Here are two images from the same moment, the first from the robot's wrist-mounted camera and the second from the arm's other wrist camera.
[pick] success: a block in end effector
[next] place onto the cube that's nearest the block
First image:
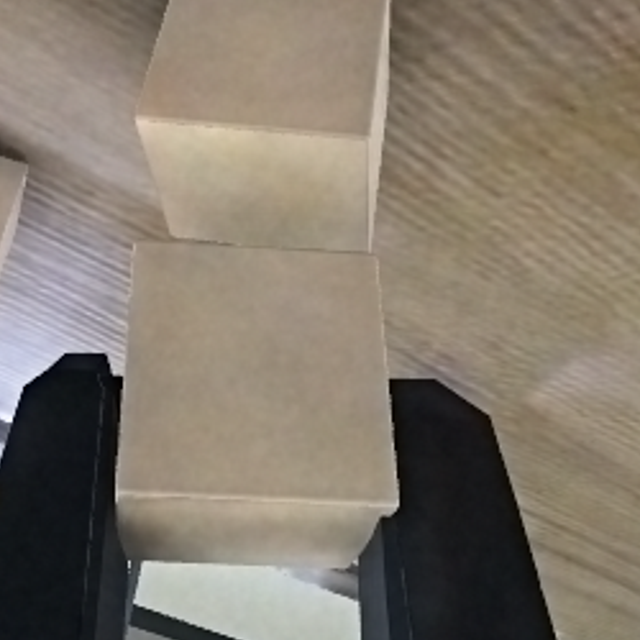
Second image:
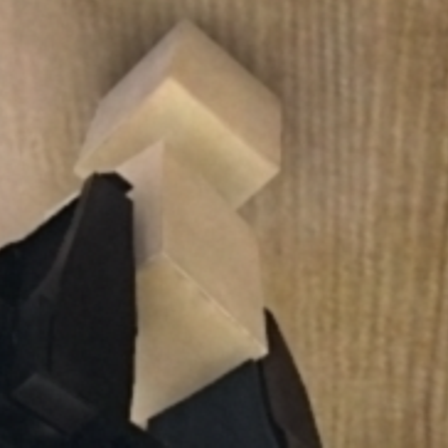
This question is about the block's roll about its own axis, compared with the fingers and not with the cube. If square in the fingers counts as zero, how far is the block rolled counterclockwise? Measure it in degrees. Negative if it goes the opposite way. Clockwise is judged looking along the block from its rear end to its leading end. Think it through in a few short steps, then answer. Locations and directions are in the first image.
Across its leading end, its midline runs from (133,289) to (354,300)
Square in the fingers, that would run from (134,293) to (356,296)
So it's rolled about 5° clockwise
=> -5
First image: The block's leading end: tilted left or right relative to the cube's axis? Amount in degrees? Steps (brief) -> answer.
Leading end at (244,294)
20 mm back along its center line: (244,450)
If it were straight, that would be at (216,447)
The difference has a component of 28.4 px right
At about 8.51 px/mm, that's 28.4 / 8.51 = 3.3 mm
Its rear end leans asin(3.3 / 20) = 9° that way, so its leading end points left
=> left, 9°
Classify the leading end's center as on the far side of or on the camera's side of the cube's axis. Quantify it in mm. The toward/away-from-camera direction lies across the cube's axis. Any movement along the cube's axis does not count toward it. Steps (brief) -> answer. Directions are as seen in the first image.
The first image: leading end at (244,294), cube at (258,195)
The second image: leading end at (150,222), cube at (175,171)
Let g be the gap along the axis, d the offset away from the first image's camera, and s the offset to the right in the first image
s ≈ 0.7 mm
In the first image it looks 13.1 mm out along the axis: 0.85 g + 0.52 d = 13.1
In the second image it looks -2.9 mm across the axis (right is positive): -0.68 d + 0.73 s = -2.9
Solving: g = 12.3 mm, d = 5.0 mm
=> far side, 5.0 mm
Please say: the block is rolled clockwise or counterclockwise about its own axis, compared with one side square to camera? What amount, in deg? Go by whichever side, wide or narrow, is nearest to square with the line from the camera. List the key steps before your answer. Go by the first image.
Across its leading end, its midline runs from (133,289) to (354,300)
Square to the camera, that would run from (134,293) to (356,295)
So it's rolled about 5° clockwise
=> clockwise, 5°
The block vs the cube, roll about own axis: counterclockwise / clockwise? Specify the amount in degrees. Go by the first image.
clockwise, 11°
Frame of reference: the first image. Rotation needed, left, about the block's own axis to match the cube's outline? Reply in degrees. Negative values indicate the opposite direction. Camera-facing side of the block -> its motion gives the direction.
+11
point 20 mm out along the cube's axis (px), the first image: (232,333)
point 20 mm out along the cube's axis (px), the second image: (164,231)
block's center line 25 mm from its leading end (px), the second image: (149,324)
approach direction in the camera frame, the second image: [0.05, -0.42, 0.91]
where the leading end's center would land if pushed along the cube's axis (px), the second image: (158,186)
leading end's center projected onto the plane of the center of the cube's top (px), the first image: (259,214)
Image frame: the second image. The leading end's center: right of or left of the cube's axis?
left
